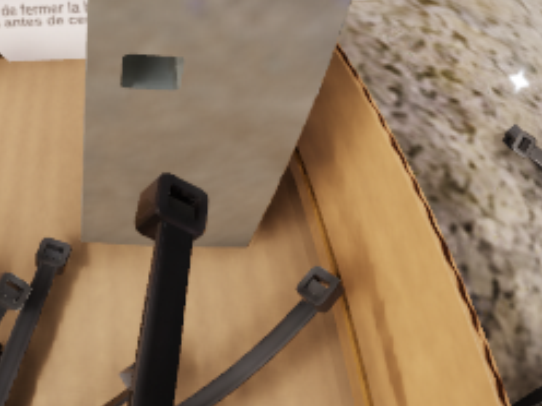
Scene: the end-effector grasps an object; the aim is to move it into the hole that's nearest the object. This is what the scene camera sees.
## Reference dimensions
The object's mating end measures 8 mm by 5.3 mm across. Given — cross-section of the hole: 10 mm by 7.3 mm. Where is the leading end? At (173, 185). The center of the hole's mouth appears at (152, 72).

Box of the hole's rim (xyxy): [119, 53, 185, 91]
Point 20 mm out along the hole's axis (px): (154, 168)
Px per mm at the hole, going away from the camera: 4.7
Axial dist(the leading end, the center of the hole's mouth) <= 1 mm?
No
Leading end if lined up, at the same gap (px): (155, 195)
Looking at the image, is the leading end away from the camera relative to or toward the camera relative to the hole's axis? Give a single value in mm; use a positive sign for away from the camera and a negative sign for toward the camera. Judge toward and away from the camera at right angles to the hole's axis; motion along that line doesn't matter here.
-2.0
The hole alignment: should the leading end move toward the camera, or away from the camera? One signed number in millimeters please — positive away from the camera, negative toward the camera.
2.0
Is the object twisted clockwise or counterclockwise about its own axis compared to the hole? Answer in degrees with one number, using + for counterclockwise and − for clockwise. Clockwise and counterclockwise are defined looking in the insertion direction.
-26
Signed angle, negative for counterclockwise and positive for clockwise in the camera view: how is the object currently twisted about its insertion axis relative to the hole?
26°
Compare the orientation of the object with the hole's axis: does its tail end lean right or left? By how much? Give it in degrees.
0°
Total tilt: 0°
